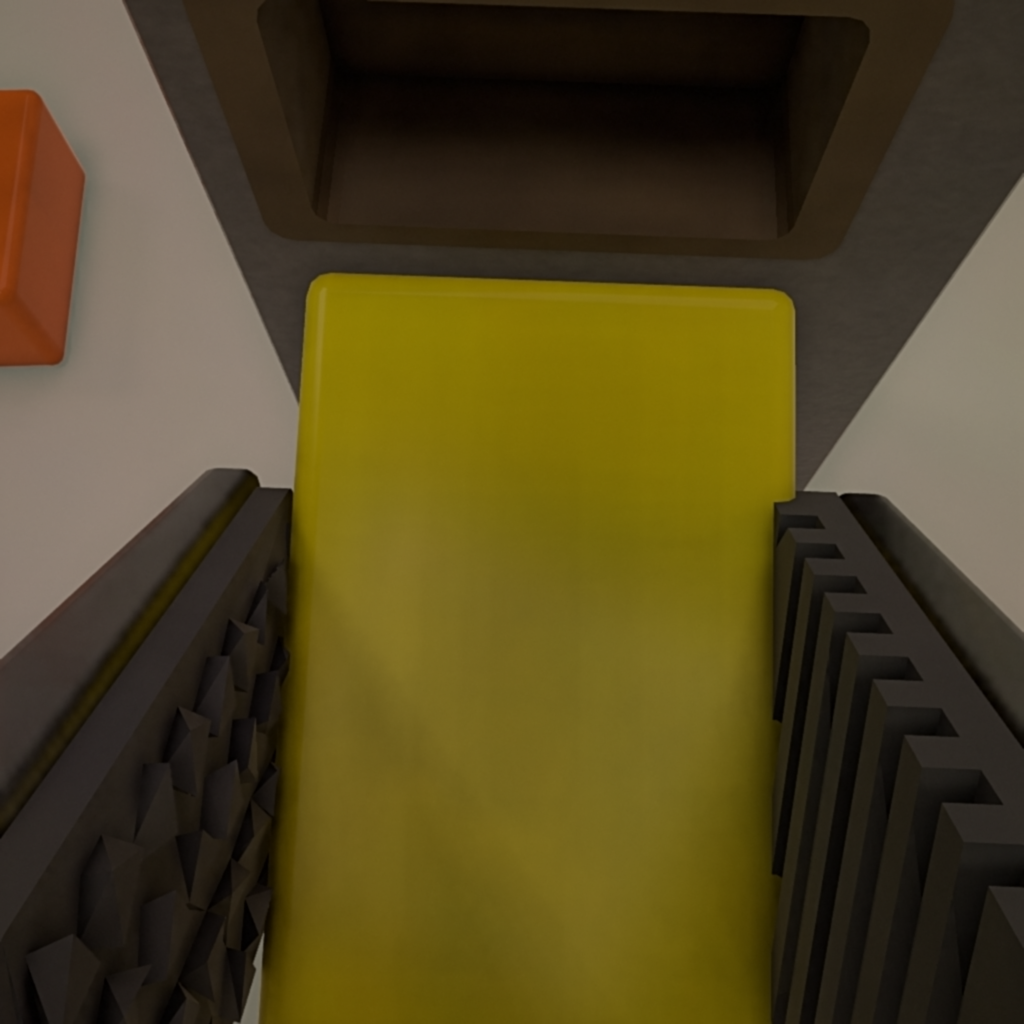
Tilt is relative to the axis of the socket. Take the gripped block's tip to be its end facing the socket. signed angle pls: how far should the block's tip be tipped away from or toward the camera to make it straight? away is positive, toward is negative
+11°

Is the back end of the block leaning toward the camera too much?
No

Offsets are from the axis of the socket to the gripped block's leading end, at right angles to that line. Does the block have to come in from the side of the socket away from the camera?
Yes

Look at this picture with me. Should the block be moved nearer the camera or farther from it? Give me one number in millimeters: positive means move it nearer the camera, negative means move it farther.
+9.8 mm

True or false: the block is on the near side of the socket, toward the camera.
False
